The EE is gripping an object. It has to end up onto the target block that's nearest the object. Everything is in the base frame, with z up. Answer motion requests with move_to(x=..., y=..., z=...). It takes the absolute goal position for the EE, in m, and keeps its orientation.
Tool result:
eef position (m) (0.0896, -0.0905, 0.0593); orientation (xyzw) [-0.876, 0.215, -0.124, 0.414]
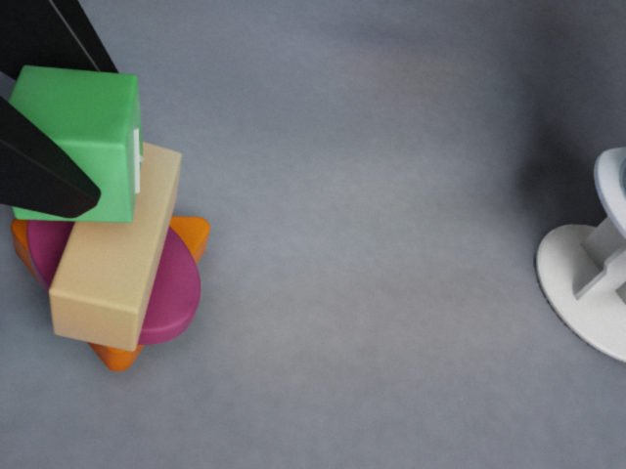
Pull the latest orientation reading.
[-0.876, 0.215, -0.124, 0.414]
